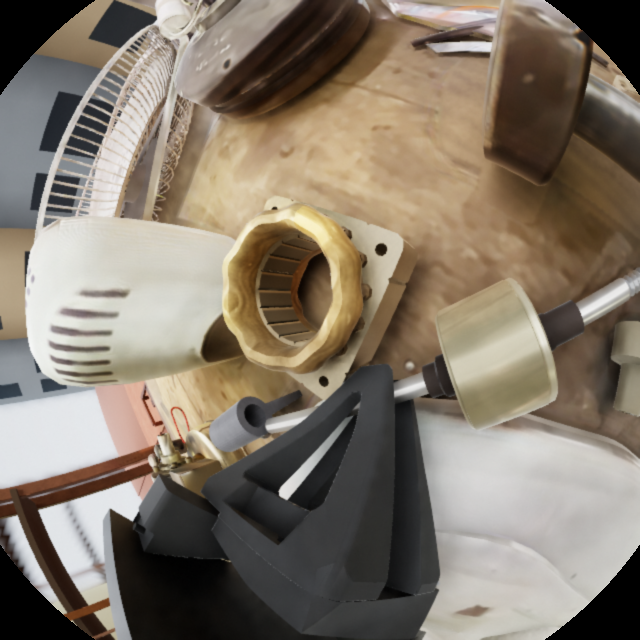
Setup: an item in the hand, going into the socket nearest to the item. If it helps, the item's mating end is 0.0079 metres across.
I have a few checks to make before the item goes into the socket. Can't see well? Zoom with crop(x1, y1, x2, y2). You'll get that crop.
crop(200, 380, 300, 480)
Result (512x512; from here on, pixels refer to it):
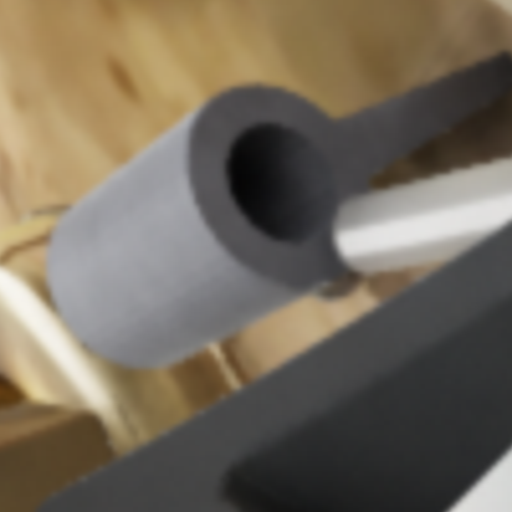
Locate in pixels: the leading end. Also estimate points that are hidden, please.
[357, 236]
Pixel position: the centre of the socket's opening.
[283, 182]
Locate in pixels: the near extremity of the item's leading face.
[331, 253]
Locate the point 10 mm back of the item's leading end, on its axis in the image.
[423, 222]
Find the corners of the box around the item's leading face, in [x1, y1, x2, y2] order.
[326, 198, 386, 275]
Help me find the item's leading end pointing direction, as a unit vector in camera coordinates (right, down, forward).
[-0.76, 0.40, 0.51]
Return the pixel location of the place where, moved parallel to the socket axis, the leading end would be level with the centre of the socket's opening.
[349, 240]
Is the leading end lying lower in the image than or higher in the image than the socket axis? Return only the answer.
Lower
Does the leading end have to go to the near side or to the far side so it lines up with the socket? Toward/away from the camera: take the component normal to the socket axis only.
Near side
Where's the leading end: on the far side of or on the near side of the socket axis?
Far side
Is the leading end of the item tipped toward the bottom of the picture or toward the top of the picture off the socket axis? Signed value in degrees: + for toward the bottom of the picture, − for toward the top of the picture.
-11
